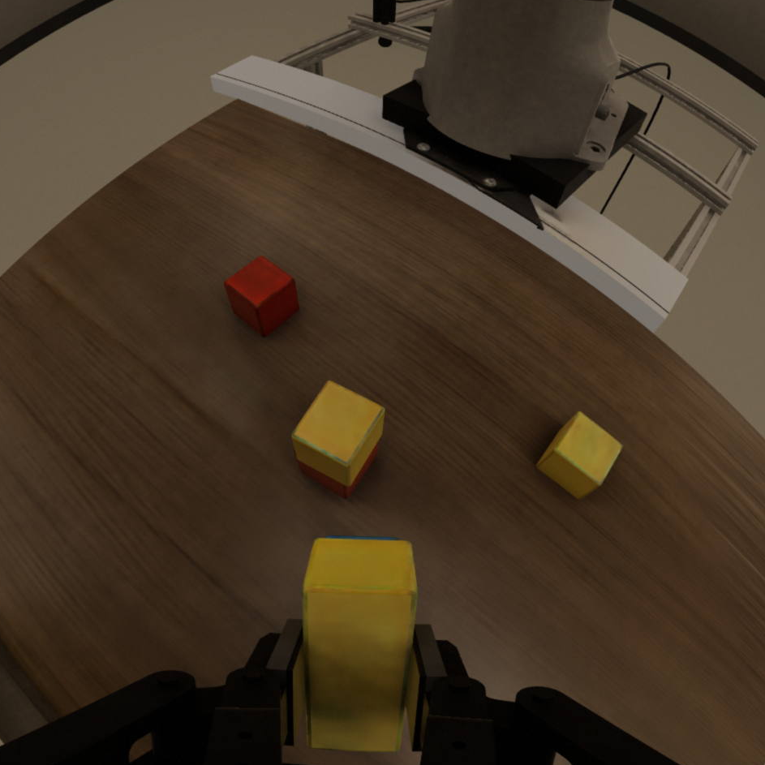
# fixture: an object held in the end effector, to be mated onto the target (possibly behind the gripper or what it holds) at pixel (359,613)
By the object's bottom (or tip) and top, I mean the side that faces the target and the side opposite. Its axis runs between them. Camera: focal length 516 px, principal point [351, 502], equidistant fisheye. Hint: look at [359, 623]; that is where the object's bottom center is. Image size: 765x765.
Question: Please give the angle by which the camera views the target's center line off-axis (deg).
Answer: 3
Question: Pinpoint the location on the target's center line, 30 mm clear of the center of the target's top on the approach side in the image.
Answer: [359, 609]
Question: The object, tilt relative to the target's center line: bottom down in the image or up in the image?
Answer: Up
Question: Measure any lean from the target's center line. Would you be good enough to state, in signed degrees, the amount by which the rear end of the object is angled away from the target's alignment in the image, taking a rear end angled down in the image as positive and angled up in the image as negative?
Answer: +36°
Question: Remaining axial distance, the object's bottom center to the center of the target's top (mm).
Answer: Can't tell exactly from nearly end-on: roughly 17 to 37 mm. A look from the side would help.
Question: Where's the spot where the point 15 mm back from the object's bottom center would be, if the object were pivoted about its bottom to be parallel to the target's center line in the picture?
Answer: [359, 621]
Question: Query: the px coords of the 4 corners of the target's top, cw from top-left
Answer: [322, 534], [400, 536], [397, 693], [316, 691]
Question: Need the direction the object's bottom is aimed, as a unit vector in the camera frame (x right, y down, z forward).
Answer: [0.04, -0.36, 0.93]
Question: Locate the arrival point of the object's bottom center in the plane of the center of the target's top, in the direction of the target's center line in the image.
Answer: [359, 625]
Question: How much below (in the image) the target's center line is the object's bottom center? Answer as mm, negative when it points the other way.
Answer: 4.5
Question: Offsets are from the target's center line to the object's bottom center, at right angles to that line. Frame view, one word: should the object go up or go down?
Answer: up
